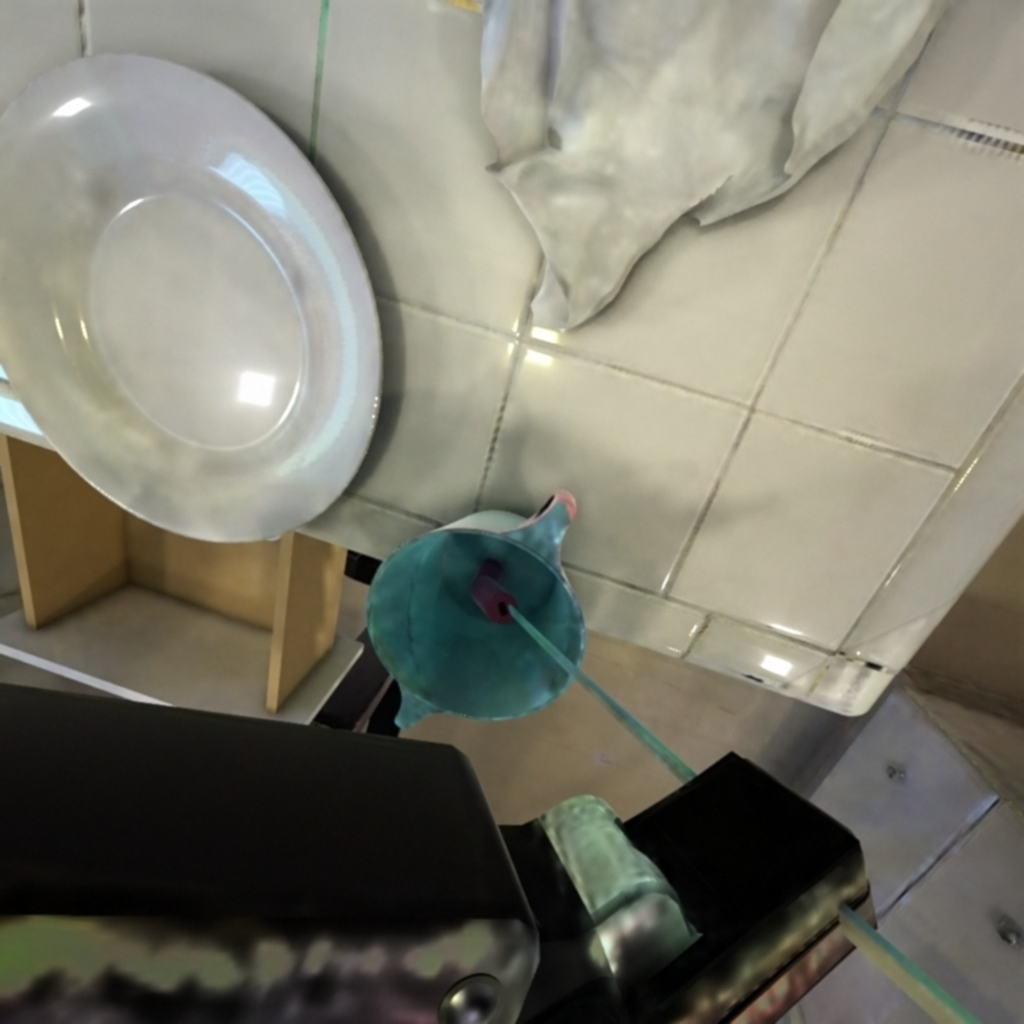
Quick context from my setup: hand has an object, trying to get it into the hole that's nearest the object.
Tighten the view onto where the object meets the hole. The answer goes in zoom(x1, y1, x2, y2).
zoom(450, 560, 550, 660)
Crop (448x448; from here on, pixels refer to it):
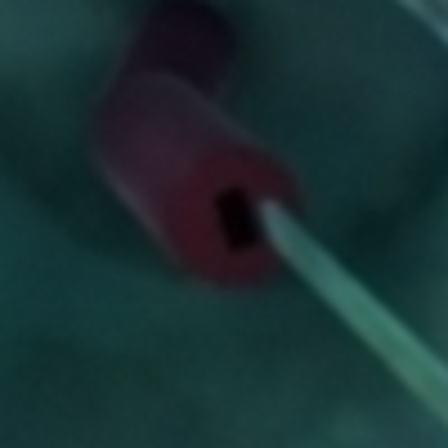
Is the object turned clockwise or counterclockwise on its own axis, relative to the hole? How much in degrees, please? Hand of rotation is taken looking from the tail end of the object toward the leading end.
counterclockwise, 3°
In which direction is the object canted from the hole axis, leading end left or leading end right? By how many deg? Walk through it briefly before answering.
Leading end at (272, 222)
30 mm back along its center line: (388, 327)
If it were straight, that would be at (385, 328)
The difference has a component of 3.7 px right
At about 11.8 px/mm, that's 3.7 / 11.8 = 0.3 mm
Its tail end leans asin(0.3 / 30) = 1° that way, so its leading end points left
Final answer: left, 1°
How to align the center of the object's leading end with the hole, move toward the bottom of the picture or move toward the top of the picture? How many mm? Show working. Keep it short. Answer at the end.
Leading end at (272, 222), hole at (236, 219)
Gap along the axis ≈ 7.3 mm
Pushed straight in, it lands at (250, 201)
Its miss has a component of 17.0 px toward the top of the picture
Scale that way ≈ 10.06 px/mm
Offset = 17.0 / 10.06 = 1.7 mm
Final answer: down, 1.7 mm
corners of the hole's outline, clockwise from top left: (214, 198), (242, 186), (259, 240), (231, 252)
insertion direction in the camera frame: [-0.30, -0.08, 0.95]
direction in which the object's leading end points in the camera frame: [-0.31, -0.07, 0.95]
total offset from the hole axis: 2.2 mm
